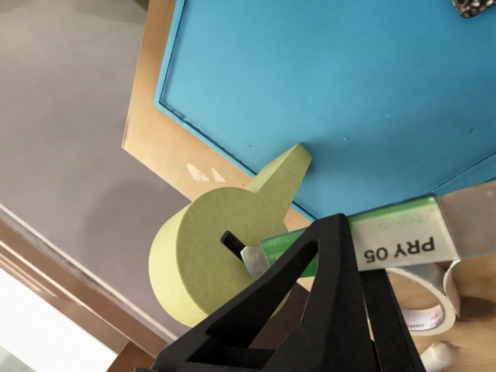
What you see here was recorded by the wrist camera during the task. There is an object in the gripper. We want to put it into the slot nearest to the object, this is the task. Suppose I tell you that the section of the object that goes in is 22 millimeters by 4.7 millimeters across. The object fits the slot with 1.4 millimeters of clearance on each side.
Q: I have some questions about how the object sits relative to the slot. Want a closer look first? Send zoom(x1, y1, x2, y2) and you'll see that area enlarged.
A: zoom(220, 220, 330, 330)
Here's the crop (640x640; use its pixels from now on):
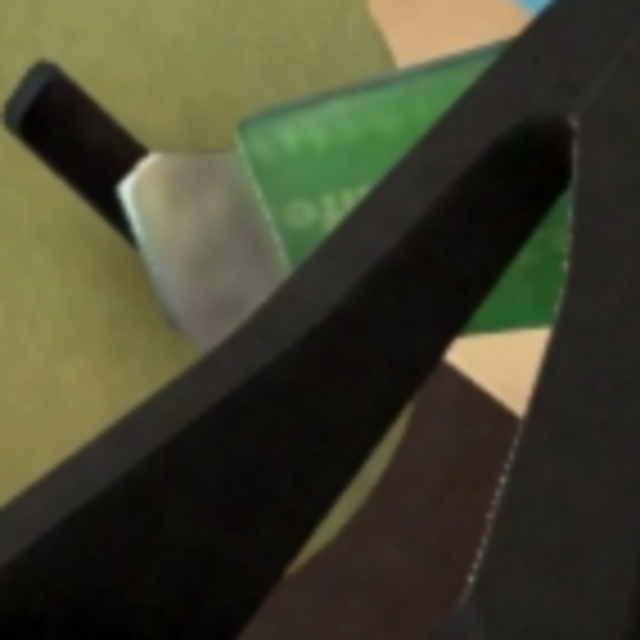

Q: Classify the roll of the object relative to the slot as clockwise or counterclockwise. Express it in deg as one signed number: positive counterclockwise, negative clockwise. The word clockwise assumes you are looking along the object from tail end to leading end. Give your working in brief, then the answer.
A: Across its leading end, its midline runs from (108, 189) to (177, 338)
Matched to the slot, that would run from (91, 208) to (193, 318)
So it's rolled about 22° clockwise
Answer: -22

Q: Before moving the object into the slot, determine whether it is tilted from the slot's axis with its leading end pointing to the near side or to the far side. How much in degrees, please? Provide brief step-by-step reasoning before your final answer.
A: Leading end at (142, 264)
20 mm back along its center line: (300, 235)
If it were straight, that would be at (272, 223)
The difference has a component of 24.4 px to the far side
At about 9.56 px/mm, that's 24.4 / 9.56 = 2.6 mm
Its tail end leans asin(2.6 / 20) = 7° that way, so its leading end points to the near side
Answer: 7° to the near side

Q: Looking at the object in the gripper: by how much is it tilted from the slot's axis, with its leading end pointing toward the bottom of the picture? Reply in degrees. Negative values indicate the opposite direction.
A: -5

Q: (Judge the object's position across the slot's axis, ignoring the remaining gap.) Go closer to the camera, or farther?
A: Farther.

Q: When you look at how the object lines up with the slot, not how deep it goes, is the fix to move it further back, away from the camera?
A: Yes

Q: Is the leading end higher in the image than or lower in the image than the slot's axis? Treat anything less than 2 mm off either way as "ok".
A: lower

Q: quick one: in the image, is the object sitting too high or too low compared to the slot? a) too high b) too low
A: b
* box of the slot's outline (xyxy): [19, 78, 225, 288]
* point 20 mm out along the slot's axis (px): (249, 139)

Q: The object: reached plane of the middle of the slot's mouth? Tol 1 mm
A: no
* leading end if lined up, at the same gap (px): (159, 173)
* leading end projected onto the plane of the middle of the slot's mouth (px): (110, 274)
